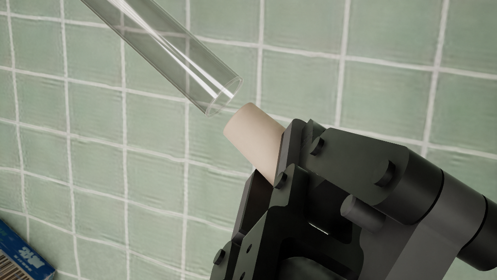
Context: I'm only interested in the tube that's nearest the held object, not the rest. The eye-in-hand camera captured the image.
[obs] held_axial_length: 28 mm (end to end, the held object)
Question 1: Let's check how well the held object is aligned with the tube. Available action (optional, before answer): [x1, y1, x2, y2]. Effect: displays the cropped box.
[170, 40, 300, 170]
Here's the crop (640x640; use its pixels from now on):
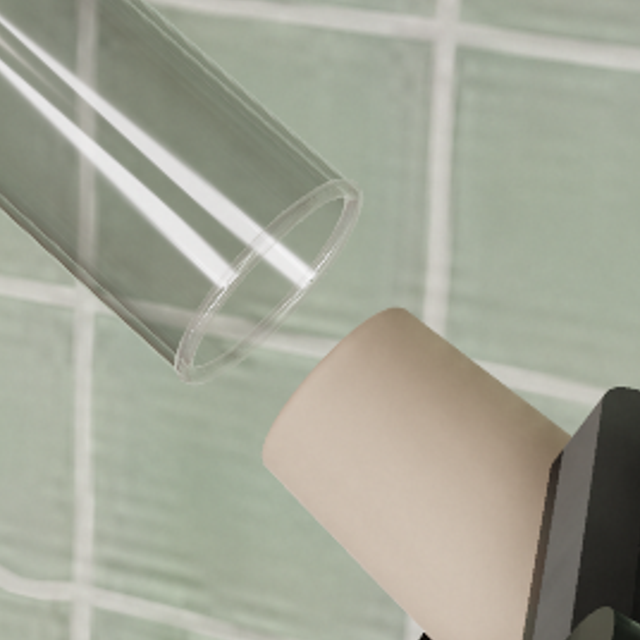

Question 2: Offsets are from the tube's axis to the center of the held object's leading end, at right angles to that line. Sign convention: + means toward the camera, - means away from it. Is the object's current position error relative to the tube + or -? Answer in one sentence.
The error is +.

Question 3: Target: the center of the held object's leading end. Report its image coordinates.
x=330, y=383

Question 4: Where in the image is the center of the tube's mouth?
x=276, y=288

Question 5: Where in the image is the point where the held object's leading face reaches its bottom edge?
x=259, y=462

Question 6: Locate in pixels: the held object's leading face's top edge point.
x=400, y=303

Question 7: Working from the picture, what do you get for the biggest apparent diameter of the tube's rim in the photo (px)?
229 px

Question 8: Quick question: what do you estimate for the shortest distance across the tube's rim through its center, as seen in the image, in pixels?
56 px

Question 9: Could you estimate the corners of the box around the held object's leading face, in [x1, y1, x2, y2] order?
[256, 301, 402, 463]

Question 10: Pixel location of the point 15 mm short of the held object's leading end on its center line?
x=481, y=517

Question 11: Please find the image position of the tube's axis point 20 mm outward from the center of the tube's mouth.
x=472, y=463

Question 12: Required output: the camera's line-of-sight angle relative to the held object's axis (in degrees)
77 deg

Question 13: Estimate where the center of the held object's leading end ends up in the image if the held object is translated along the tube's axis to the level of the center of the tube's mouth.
x=243, y=305

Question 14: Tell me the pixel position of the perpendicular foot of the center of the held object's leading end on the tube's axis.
x=361, y=364
